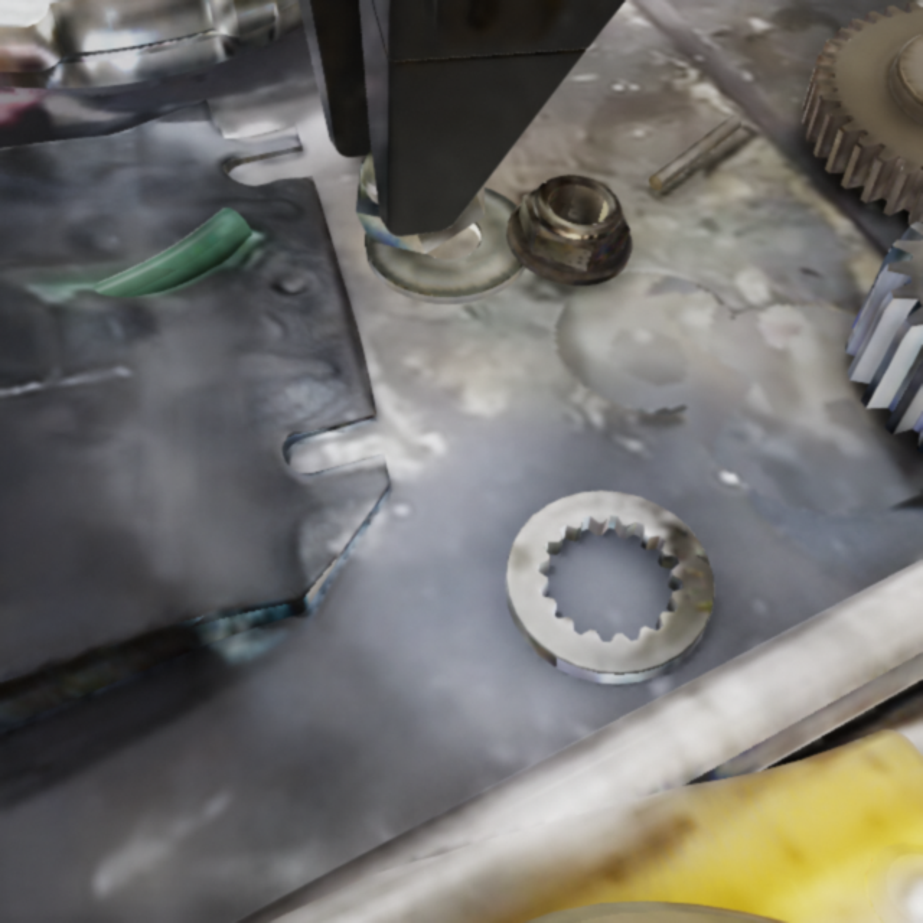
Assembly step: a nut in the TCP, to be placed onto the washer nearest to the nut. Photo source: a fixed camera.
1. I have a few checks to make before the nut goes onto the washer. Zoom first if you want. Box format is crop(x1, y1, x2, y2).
crop(240, 50, 580, 390)
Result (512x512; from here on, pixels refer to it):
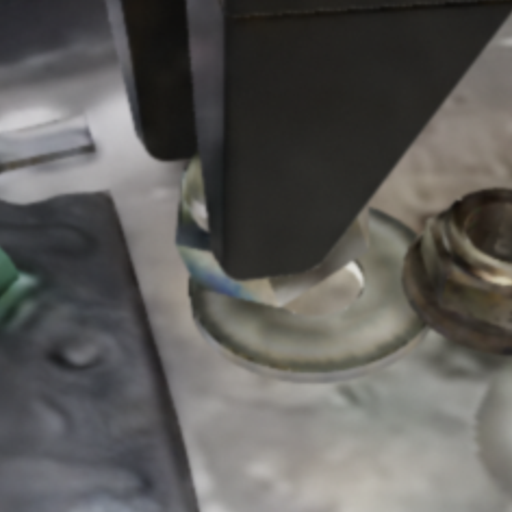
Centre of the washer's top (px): x=314, y=279
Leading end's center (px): x=282, y=233
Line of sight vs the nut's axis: 51°
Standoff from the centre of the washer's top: 6.3 mm
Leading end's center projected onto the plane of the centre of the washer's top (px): x=284, y=276
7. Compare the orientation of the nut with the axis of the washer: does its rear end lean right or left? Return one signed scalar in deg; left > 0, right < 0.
16
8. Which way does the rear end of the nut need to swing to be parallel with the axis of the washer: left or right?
Right
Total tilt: 16°
